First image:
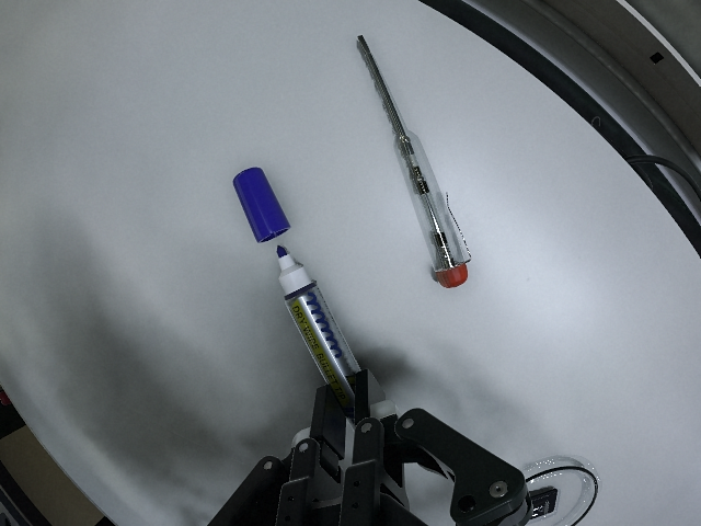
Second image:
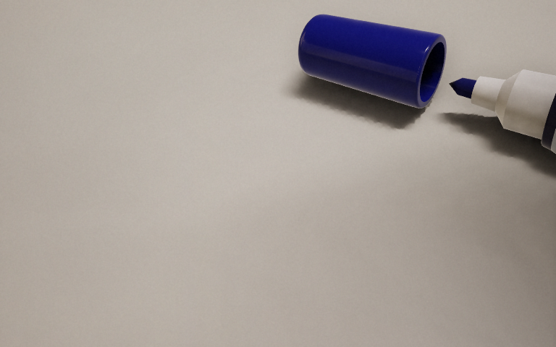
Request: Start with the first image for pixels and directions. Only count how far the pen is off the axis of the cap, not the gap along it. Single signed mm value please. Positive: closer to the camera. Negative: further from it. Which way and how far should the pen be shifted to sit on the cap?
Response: 1.6
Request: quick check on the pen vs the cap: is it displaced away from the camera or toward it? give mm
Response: away from the camera, 1.6 mm
